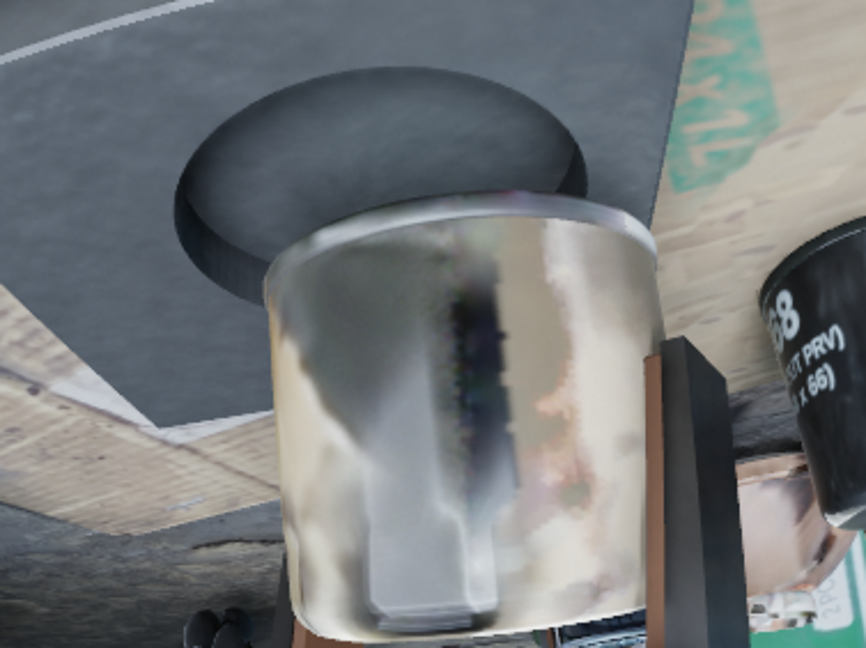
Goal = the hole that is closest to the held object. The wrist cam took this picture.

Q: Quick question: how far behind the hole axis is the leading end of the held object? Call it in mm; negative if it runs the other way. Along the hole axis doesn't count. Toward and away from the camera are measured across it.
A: 4.2

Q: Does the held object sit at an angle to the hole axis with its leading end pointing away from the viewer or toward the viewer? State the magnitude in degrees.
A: toward, 12 degrees

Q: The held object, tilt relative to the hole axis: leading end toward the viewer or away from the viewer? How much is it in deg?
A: toward, 12 degrees

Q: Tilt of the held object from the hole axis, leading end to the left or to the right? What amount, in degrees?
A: right, 2 degrees

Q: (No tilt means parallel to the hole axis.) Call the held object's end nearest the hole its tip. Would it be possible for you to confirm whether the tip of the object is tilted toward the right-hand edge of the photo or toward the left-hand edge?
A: It is tilted toward the right-hand edge.

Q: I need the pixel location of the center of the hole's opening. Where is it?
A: [382, 218]

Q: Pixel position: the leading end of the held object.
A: [459, 267]

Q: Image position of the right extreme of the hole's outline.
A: [586, 196]

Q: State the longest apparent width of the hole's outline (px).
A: 415 px

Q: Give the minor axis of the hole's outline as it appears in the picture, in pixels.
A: 251 px

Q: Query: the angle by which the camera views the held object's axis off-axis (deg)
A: 70 degrees

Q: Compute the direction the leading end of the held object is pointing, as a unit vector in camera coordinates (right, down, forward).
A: [-0.11, -0.98, 0.15]

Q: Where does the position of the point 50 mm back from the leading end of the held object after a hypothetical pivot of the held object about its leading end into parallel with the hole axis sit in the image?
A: [501, 549]

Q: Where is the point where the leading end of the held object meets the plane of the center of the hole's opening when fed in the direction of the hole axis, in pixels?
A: [453, 223]
